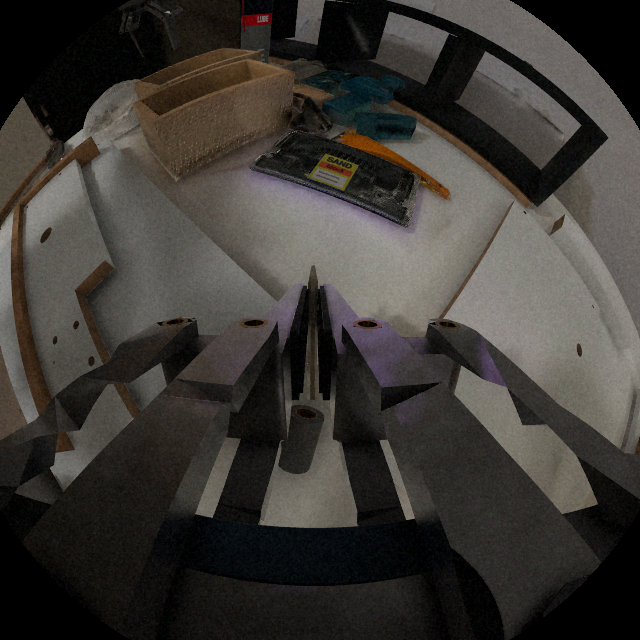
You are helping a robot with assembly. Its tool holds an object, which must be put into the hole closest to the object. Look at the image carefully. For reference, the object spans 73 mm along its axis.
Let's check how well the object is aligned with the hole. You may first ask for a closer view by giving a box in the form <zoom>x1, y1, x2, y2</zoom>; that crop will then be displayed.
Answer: <zoom>260, 340, 370, 450</zoom>
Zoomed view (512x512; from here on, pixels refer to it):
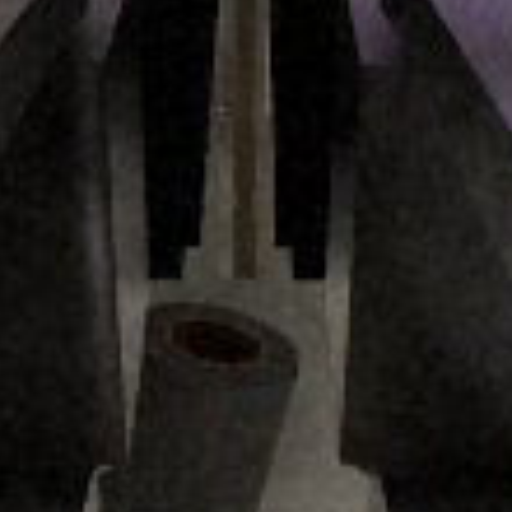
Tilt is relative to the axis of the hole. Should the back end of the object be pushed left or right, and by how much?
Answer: Right, 12.9°
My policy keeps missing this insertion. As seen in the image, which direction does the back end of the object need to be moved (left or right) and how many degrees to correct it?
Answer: Right, 12.9 degrees
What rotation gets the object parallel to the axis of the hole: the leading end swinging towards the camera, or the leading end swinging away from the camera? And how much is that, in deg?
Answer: Towards, 2.1 degrees
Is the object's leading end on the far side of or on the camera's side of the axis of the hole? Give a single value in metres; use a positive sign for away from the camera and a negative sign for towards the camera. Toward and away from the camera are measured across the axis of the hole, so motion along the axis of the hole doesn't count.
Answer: -0.0007
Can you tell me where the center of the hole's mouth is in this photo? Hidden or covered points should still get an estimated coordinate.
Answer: [215, 341]
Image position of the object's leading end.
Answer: [244, 270]
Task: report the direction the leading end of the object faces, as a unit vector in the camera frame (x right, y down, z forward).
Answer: [-0.01, 0.99, 0.11]
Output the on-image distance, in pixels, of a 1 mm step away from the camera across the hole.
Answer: 3.5
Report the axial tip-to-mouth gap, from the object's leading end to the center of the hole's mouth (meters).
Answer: 0.0107 m
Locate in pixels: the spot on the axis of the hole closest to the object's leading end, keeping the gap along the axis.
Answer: [234, 265]
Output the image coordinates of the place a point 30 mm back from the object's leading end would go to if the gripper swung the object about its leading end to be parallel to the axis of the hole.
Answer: [303, 36]
